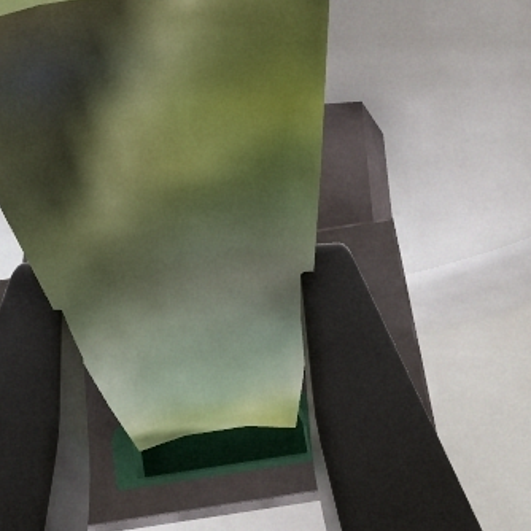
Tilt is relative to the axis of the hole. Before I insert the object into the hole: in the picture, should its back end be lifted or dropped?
Dropped
